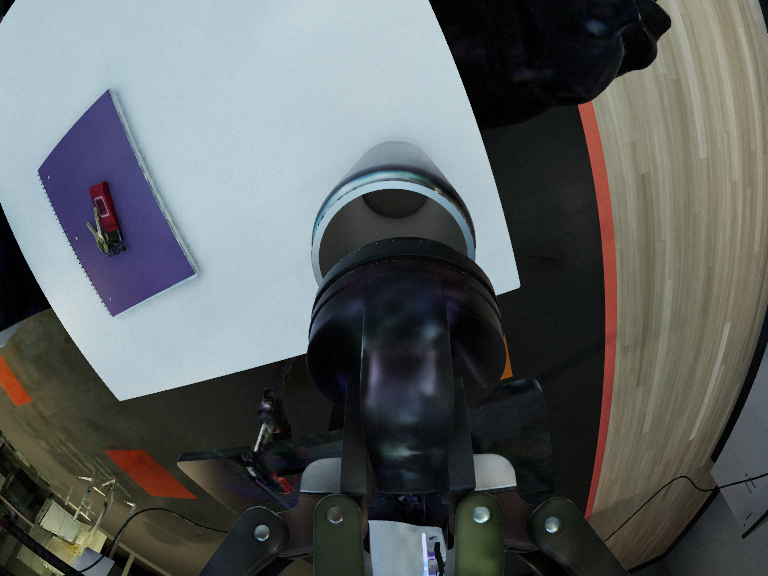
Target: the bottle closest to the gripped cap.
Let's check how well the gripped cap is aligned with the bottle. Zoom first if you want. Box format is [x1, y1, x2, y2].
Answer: [220, 130, 640, 550]
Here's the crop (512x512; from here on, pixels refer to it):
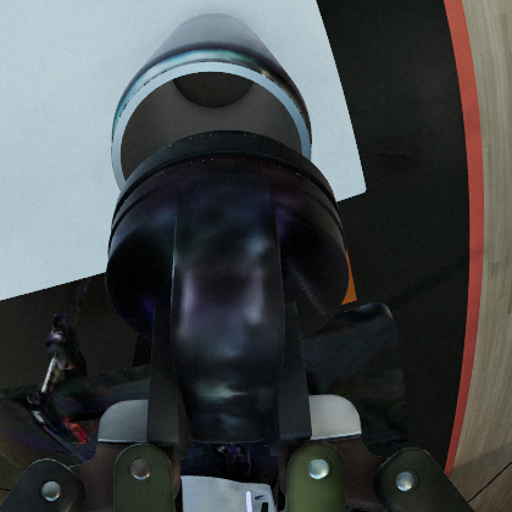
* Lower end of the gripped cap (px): [226, 213]
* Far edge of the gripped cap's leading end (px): [225, 275]
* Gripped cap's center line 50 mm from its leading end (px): [228, 333]
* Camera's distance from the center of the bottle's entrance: 16.3 cm
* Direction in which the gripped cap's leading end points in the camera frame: [0.03, -0.63, 0.78]
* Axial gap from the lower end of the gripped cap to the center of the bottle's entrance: 1.73 cm
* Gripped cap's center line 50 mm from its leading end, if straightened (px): [229, 310]
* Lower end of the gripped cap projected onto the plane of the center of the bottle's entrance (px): [225, 191]
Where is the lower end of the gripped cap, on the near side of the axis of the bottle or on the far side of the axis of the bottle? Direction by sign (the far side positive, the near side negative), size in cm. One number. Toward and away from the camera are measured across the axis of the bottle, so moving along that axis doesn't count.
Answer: 1.28
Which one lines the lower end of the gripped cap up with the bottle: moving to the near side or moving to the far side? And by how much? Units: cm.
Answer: Near side, 1.28 cm
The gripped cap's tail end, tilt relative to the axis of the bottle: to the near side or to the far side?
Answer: Far side
